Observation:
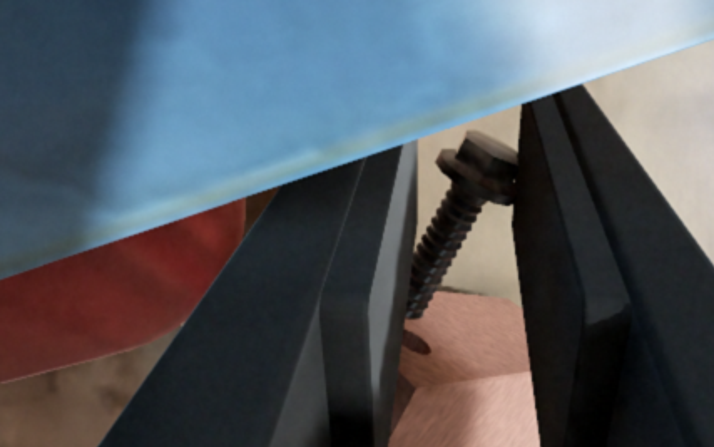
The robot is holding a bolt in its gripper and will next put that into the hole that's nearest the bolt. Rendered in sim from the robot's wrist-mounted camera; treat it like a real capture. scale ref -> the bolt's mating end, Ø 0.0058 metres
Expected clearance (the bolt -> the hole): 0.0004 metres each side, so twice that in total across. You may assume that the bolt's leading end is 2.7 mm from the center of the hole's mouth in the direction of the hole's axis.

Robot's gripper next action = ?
Swing the bolt's rear end 13 degrees farther from the camera, pivoting on its leading end. Shift the bolt 3 mm right and 2 mm closer to the camera. Then guide it straight in.
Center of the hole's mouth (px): [411, 340]
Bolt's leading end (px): [404, 309]
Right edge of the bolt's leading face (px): [421, 319]
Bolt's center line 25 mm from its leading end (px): [484, 163]
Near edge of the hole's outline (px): [407, 348]
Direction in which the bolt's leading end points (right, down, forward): [-0.46, 0.86, 0.19]
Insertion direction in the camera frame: [-0.48, 0.88, -0.03]
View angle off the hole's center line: 71 degrees
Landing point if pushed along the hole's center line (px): [395, 326]
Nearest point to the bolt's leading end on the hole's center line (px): [420, 323]
